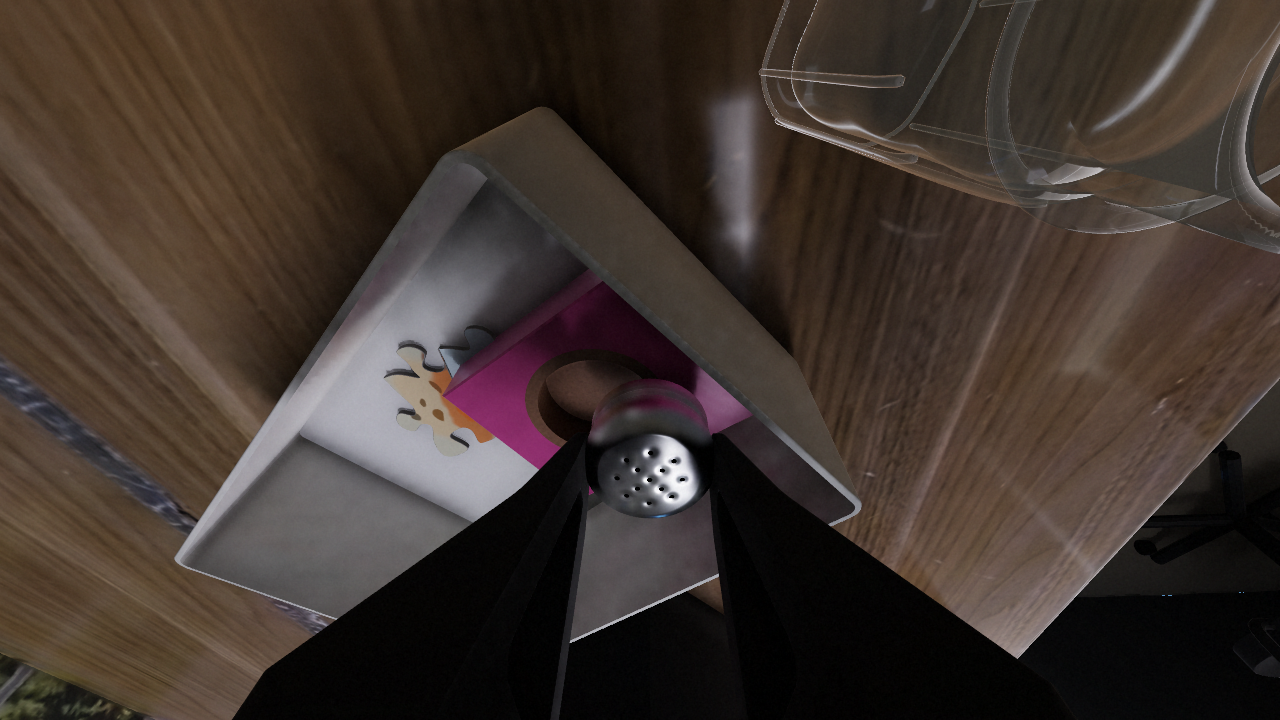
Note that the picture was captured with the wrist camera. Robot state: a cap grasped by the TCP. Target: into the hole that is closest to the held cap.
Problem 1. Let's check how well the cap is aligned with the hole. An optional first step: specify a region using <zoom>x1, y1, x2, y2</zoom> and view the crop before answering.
<zoom>490, 240, 860, 610</zoom>
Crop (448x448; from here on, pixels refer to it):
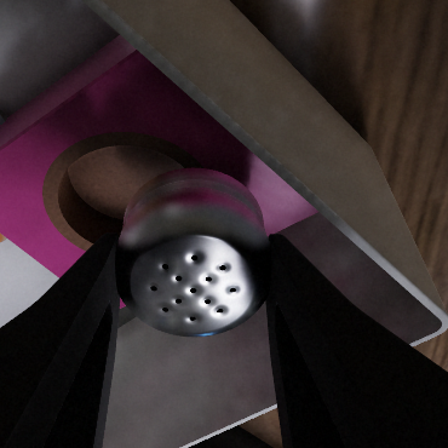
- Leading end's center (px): (193, 228)
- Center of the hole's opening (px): (129, 203)
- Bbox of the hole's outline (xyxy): [57, 145, 200, 252]
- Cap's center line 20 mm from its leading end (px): (193, 286)
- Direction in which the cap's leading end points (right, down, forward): [0.02, -0.45, 0.89]
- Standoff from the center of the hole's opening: 11.5 mm
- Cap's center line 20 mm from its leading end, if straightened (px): (193, 297)
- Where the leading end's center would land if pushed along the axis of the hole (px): (193, 196)
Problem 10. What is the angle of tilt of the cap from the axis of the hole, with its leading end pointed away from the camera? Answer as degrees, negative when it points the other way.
8.7
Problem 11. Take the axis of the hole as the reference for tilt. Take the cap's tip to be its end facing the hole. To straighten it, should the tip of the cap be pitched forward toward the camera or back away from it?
The tip should be pitched forward toward the camera.
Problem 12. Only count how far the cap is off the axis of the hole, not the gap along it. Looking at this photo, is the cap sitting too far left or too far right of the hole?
It's sitting too far right.
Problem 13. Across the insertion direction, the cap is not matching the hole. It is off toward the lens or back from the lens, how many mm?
Toward the lens, 4.0 mm.
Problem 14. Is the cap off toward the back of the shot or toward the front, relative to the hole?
Toward the front
